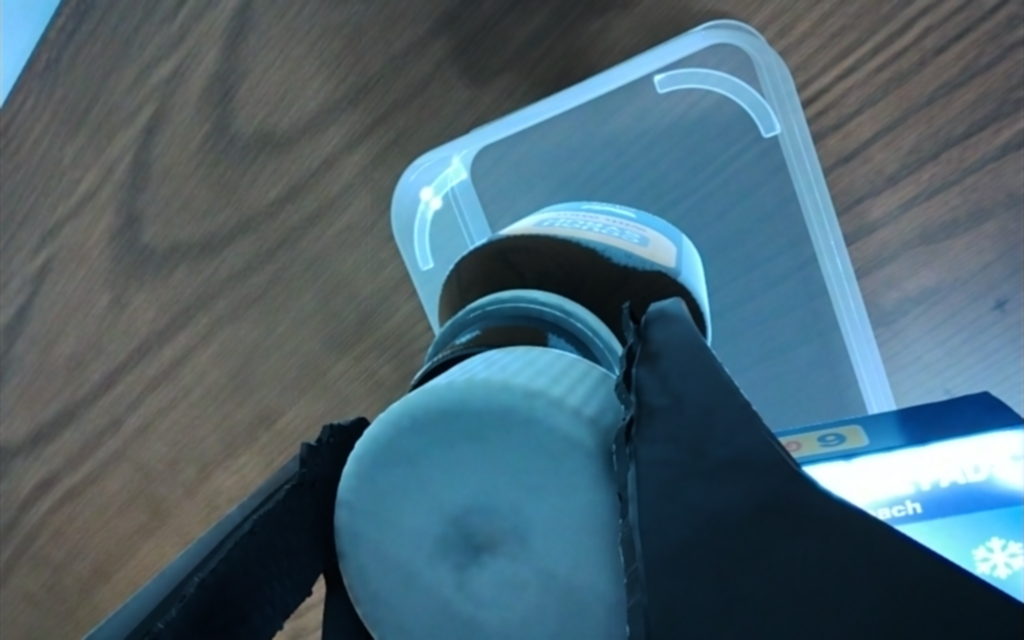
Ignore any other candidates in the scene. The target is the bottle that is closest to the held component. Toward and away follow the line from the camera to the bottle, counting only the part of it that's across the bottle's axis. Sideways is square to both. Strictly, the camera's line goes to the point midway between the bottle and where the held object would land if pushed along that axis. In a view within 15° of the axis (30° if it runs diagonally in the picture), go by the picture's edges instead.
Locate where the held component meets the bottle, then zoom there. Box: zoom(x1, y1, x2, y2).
zoom(260, 90, 810, 640)
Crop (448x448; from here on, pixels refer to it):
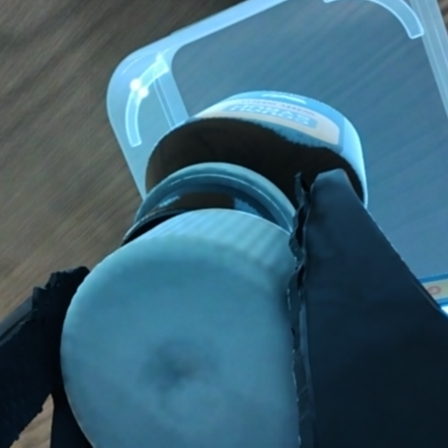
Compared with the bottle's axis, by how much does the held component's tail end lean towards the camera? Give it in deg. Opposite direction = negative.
6
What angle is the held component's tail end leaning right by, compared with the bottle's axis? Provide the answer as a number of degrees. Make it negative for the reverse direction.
-5
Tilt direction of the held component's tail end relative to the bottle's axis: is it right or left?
Left
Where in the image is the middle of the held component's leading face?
[222, 324]
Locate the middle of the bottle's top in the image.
[190, 292]
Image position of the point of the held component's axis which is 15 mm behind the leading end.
[184, 379]
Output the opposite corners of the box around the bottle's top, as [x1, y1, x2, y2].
[110, 209, 277, 368]
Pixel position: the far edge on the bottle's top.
[158, 357]
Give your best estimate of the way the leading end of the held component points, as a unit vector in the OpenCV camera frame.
[0.29, -0.13, 0.95]
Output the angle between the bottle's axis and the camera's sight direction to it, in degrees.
32 degrees
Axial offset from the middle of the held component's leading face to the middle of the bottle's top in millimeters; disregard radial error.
6.9 mm
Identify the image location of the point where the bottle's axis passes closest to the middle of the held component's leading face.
[175, 316]
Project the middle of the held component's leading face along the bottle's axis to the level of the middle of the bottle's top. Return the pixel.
[233, 299]
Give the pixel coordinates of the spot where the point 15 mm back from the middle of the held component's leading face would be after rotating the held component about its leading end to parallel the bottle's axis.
[189, 398]
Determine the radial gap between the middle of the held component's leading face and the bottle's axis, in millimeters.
6.3 mm
